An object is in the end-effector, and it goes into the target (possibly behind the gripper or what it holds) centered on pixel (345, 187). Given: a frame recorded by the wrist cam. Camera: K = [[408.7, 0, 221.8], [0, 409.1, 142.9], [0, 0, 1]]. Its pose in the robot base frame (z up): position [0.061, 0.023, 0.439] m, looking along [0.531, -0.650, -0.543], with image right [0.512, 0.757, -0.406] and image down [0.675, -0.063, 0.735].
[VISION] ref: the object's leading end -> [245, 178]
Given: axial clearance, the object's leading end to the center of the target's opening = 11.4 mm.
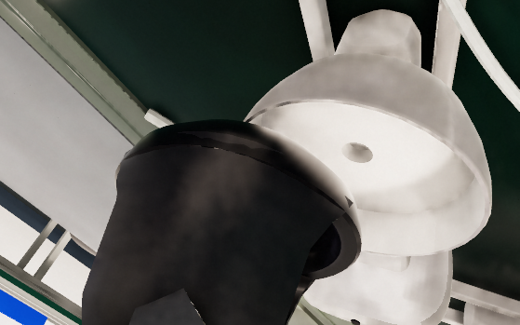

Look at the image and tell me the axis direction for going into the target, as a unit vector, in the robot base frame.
[0.00, 0.00, -1.00]
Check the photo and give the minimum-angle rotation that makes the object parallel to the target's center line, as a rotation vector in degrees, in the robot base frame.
[6, -3, 0]
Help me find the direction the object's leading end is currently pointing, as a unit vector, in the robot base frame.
[-0.06, -0.10, -0.99]
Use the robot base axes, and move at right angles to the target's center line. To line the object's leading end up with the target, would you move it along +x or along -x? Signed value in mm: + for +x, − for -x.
20.1
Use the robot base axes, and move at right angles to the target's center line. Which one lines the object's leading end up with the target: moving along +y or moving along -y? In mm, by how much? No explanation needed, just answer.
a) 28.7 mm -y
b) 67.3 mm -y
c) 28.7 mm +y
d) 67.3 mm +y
c
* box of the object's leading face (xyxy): [161, 116, 337, 224]
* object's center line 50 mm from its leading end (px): [202, 312]
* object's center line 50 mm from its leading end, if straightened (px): [184, 305]
